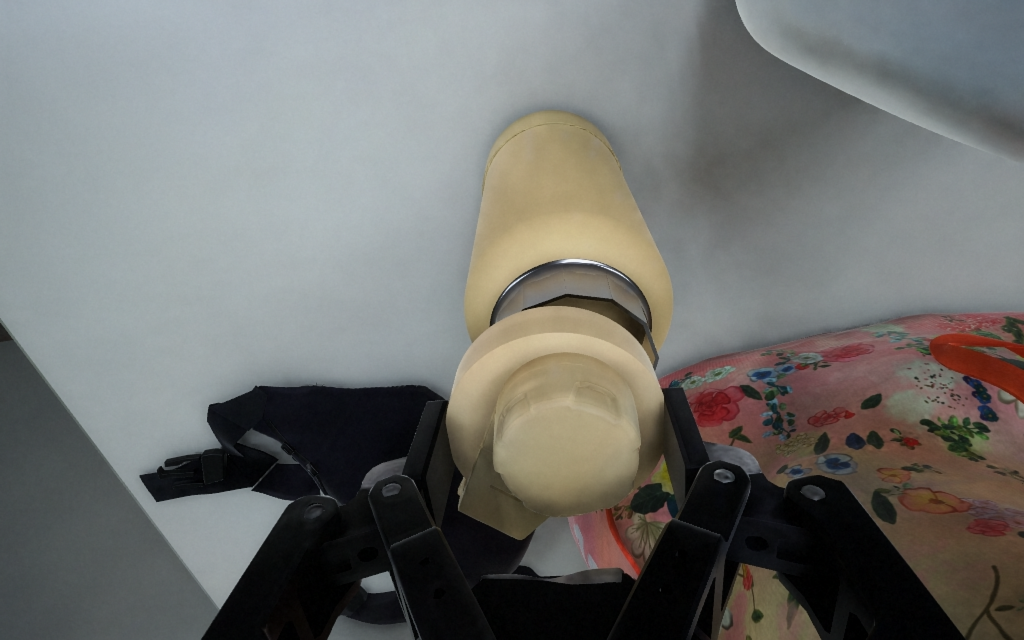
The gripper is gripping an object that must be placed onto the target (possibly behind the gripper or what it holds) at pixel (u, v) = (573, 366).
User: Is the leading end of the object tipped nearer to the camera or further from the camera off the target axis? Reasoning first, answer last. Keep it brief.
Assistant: If it were straight, the object would be seen about 39° from end-on
It's seen about 33° from end-on
Its back end leans 39 - 33 = 6° nearer to the camera, so its leading end points further from the camera
Answer: further
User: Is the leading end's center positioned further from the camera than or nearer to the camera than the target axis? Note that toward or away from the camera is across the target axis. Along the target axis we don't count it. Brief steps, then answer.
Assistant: Leading end at (554, 398), target at (573, 366)
Gap along the axis ≈ 22.1 mm
Pushed straight on, it lands at (551, 360)
Its miss has a component of 7.7 px nearer to the camera
Scale that way ≈ 2.17 px/mm
Offset = 7.7 / 2.17 = 3.5 mm
Answer: nearer
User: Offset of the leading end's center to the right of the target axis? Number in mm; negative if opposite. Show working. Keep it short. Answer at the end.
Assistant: Leading end at (554, 398), target at (573, 366)
Gap along the axis ≈ 22.1 mm
Pushed straight on, it lands at (551, 360)
Its miss has a component of 21.5 px to the left
Scale that way ≈ 2.67 px/mm
Offset = 21.5 / 2.67 = 8.1 mm
Answer: -8.1
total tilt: 6°
